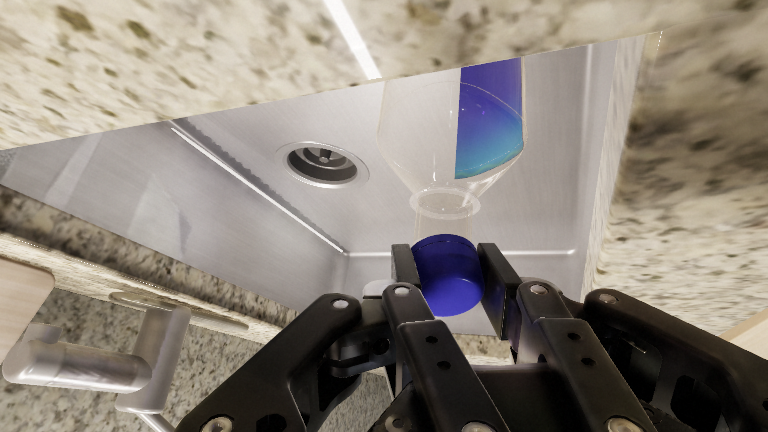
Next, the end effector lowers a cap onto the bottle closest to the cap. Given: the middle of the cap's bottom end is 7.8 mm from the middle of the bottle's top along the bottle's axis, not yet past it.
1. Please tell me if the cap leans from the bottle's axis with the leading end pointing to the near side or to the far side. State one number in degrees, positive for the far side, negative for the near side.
+23

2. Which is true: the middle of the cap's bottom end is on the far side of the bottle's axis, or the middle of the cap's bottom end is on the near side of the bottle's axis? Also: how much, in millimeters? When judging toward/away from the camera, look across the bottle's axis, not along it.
7.1 mm to the near side

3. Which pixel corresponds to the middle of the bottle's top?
[441, 247]

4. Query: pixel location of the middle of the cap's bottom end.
[440, 259]

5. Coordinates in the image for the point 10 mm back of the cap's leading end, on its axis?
[444, 278]

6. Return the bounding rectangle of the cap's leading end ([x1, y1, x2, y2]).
[404, 233, 476, 282]

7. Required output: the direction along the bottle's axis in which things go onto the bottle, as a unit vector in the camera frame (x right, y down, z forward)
[0.12, -0.91, 0.40]
